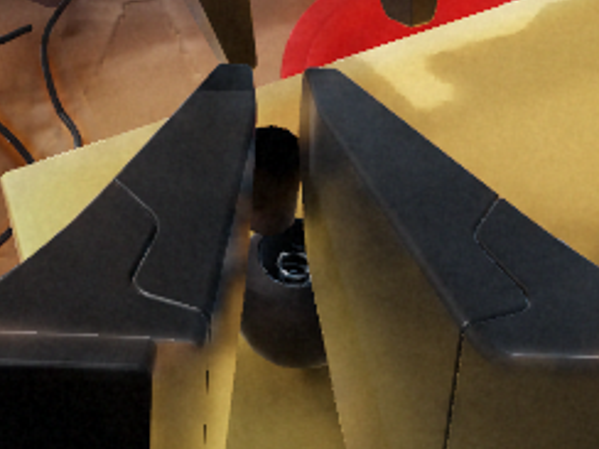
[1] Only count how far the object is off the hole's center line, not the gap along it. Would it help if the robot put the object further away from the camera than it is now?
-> No
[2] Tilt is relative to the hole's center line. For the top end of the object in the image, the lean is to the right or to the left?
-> right
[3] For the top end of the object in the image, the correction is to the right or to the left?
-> left
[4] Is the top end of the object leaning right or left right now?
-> Right
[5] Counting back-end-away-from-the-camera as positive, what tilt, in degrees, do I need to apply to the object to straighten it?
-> 5 degrees
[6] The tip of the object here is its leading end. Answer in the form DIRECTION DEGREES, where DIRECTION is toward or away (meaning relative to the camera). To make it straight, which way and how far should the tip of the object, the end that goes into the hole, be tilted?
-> toward 5
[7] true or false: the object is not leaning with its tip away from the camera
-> false
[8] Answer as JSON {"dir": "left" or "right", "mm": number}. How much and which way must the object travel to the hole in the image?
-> {"dir": "right", "mm": 4}
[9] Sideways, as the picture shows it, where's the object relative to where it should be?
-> Too far left
